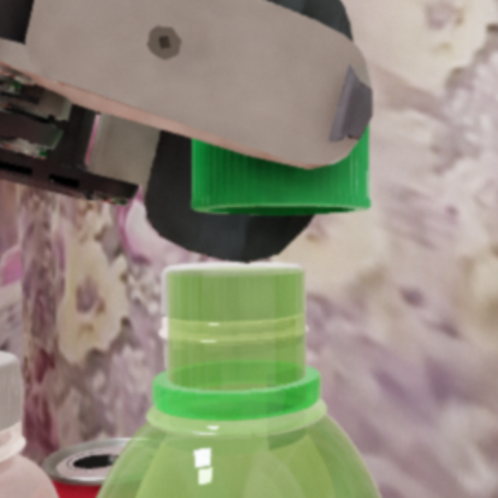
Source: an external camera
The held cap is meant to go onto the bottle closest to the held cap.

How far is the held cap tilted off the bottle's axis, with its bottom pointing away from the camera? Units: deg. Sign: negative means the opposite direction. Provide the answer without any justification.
-3
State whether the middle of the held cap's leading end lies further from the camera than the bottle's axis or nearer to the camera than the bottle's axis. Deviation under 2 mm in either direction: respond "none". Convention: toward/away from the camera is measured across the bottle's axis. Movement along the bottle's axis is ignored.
Nearer
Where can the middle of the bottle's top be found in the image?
(238, 374)
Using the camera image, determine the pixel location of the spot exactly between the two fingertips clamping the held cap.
(382, 129)
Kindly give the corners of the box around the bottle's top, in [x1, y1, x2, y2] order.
[153, 359, 320, 394]
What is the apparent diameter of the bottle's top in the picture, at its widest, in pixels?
168 px
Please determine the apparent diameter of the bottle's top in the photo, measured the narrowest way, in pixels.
34 px
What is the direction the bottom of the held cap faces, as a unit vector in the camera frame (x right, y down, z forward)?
[0.01, 1.00, -0.01]
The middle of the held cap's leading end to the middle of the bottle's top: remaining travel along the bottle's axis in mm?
30.4 mm
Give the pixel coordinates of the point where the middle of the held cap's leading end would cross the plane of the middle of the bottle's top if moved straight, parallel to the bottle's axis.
(283, 380)
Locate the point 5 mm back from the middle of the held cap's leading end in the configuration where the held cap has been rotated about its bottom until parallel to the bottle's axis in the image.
(282, 182)
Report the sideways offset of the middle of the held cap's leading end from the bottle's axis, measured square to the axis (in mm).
10.4 mm
